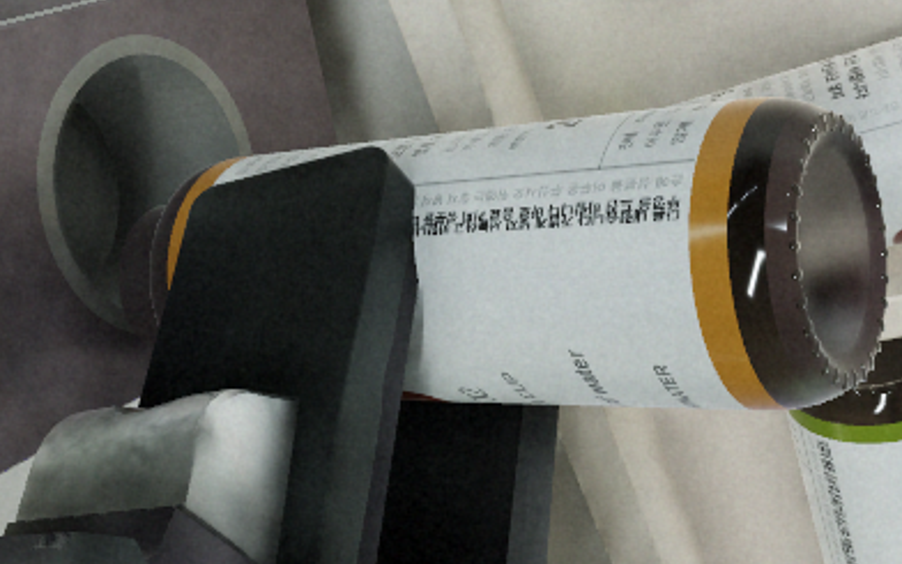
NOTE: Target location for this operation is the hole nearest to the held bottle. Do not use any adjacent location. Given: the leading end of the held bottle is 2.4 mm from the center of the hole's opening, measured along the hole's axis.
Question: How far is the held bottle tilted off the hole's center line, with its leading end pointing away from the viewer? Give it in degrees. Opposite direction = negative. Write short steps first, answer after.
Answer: If it were straight, the held bottle would be seen about 44° from end-on
It's seen about 46° from end-on
Its back end leans 46 - 44 = 2° away from the viewer, so its leading end points toward the viewer
So: -2
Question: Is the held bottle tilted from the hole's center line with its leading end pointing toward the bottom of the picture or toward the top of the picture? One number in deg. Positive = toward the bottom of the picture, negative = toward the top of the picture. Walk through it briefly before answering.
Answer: Leading end at (172, 279)
50 mm back along its center line: (600, 260)
If it were straight, that would be at (593, 268)
The difference has a component of 6.9 px toward the top of the picture
At about 11.98 px/mm, that's 6.9 / 11.98 = 0.6 mm
Its back end leans asin(0.6 / 50) = 1° that way, so its leading end points toward the bottom of the picture
So: 1
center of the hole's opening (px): (155, 184)
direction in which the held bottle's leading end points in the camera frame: [-0.75, 0.06, 0.65]
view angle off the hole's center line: 44 deg
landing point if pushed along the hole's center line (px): (157, 279)
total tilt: 2 deg
